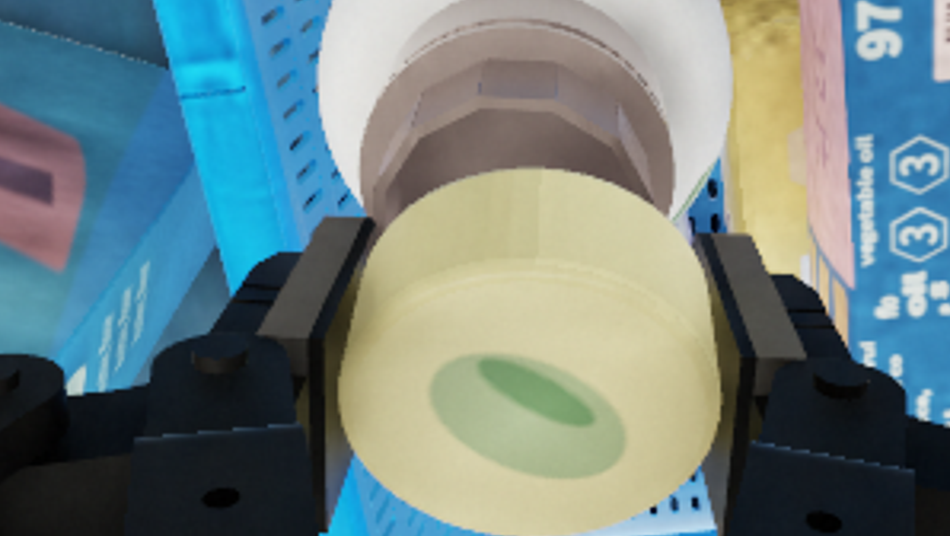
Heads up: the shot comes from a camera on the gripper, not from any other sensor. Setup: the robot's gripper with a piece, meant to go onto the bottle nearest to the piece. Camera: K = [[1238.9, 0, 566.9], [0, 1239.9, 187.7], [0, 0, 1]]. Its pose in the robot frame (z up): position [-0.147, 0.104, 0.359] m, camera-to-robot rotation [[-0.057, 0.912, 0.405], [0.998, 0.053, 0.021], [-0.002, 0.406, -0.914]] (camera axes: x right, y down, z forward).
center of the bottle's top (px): [512, 229]
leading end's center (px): [534, 305]
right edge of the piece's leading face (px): [706, 317]
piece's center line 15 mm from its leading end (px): [530, 398]
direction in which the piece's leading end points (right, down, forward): [0.01, -0.58, 0.82]
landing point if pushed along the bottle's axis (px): [536, 269]

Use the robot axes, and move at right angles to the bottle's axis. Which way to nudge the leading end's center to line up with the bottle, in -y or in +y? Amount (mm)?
-y, 3.1 mm

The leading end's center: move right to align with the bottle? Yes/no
no

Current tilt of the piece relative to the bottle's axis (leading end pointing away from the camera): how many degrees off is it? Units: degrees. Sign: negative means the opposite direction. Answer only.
-11

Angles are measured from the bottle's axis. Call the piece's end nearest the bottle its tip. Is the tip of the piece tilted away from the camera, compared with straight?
No

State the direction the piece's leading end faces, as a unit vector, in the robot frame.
[-0.19, 0.00, -0.98]

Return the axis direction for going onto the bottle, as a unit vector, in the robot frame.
[0.00, 0.00, -1.00]

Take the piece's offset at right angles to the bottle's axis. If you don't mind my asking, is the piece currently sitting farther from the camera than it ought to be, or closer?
farther

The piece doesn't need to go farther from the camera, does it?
No, it doesn't.
